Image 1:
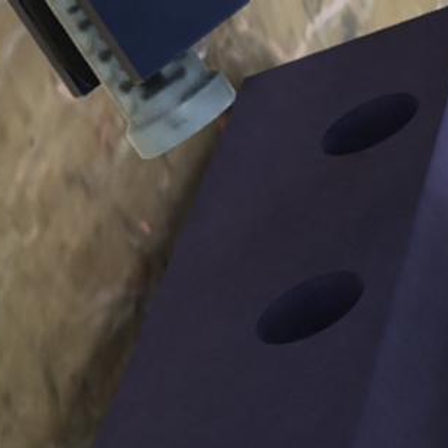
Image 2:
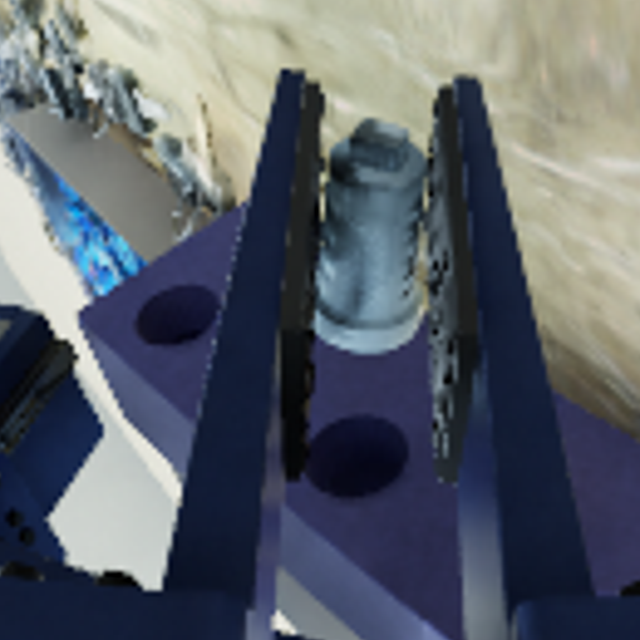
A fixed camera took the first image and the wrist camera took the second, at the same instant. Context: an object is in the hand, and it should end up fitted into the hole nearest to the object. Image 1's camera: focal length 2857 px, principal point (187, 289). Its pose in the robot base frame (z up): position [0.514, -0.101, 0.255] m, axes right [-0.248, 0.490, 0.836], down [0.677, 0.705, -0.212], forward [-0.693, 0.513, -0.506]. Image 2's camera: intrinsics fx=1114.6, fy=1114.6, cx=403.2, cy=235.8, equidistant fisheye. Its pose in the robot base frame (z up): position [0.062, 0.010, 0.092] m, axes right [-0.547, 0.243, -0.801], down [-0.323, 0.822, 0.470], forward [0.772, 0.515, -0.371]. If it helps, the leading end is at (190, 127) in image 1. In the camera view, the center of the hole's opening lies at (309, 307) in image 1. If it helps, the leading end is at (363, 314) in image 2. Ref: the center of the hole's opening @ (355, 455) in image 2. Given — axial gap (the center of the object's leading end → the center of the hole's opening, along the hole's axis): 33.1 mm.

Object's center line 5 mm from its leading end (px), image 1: (171, 100)
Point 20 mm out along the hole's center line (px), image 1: (253, 203)
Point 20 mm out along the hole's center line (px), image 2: (332, 377)
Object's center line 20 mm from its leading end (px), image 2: (373, 211)
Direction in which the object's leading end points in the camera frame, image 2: [-0.09, 0.78, 0.62]
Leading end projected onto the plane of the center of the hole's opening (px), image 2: (398, 451)
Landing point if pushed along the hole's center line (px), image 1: (284, 299)

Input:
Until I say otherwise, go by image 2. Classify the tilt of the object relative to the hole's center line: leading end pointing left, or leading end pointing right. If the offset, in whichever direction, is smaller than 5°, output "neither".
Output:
Left

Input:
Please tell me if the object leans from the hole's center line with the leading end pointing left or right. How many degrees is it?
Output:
14° left

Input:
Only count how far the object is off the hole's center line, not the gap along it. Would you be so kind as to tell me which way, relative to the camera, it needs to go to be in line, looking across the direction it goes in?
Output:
Away from the camera

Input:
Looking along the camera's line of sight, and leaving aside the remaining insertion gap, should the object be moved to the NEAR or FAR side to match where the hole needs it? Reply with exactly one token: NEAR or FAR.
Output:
FAR

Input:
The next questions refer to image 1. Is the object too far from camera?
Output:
Yes

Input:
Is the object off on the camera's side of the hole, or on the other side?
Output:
the other side

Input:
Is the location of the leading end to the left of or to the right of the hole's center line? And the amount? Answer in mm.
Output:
3 mm left

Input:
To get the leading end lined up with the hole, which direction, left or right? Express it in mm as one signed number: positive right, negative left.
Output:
+3
